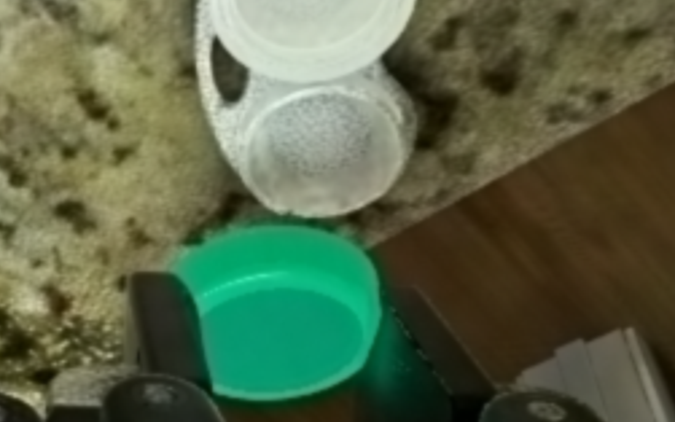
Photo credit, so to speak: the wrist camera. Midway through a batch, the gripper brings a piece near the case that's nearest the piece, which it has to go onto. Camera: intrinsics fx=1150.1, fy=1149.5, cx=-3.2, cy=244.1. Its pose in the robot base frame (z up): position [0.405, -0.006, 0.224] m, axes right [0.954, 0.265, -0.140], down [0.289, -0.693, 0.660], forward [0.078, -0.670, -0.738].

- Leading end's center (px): [266, 295]
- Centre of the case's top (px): [321, 156]
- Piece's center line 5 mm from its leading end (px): [270, 323]
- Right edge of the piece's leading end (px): [377, 283]
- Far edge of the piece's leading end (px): [273, 358]
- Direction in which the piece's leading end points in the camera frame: [0.05, -0.75, 0.66]
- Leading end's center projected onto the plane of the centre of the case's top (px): [259, 144]
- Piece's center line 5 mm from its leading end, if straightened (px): [268, 320]
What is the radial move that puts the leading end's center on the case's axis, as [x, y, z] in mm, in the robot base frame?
[10.5, 1.4, 0.0]
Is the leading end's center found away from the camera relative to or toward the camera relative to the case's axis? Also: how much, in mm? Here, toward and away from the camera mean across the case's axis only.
4 mm toward
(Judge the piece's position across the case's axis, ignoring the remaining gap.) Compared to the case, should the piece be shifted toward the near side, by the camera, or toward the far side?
Toward the far side, 4 mm.
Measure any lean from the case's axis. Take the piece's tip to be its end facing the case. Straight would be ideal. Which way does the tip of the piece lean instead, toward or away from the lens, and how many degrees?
Toward the lens, 8°
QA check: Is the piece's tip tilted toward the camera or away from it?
The tip is tilted 8° toward the camera.
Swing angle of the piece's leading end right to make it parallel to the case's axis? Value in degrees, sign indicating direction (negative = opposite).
+4
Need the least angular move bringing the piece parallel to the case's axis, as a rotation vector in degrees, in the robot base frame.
[-5, -7, 0]
